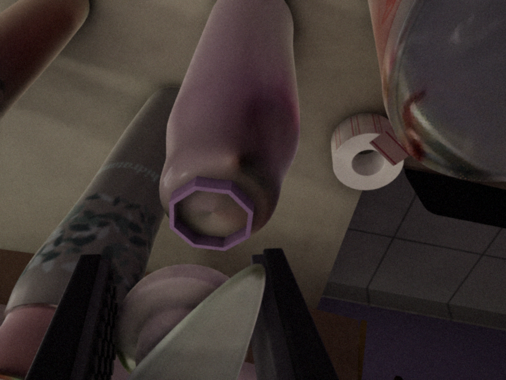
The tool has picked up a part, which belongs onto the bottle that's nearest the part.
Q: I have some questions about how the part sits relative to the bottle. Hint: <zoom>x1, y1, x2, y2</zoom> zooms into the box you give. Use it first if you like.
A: <zoom>30, 100, 310, 380</zoom>
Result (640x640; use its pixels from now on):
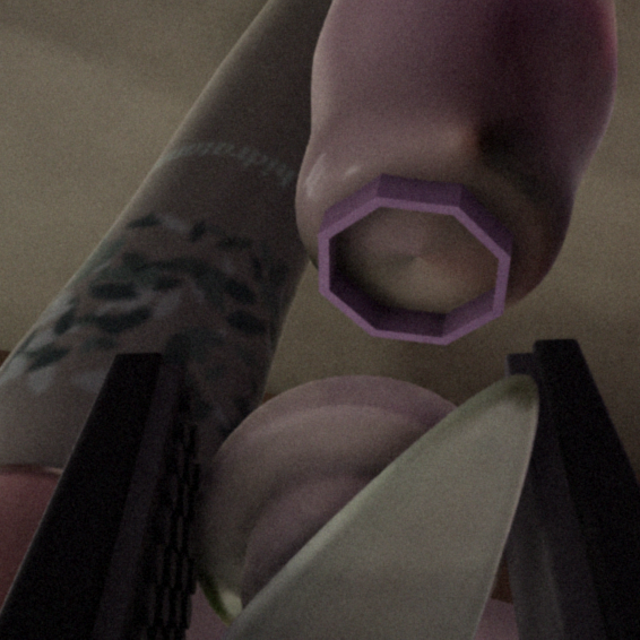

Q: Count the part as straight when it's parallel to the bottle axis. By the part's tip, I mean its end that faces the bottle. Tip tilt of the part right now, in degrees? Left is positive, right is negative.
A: +4°

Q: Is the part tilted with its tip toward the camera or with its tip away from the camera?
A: It's tilted 24° with its tip away from the camera.

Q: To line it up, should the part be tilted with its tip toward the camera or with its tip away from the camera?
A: Tilt it 24° with its tip toward the camera.

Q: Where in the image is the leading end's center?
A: (359, 505)

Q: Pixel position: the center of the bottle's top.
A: (413, 276)

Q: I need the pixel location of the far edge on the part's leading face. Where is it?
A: (336, 631)

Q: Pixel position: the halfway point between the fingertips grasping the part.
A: (354, 441)

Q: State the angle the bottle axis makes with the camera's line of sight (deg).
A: 44

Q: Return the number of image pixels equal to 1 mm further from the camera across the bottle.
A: 5.6

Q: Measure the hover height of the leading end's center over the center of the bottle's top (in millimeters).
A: 36

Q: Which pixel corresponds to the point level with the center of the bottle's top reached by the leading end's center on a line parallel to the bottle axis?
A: (411, 275)
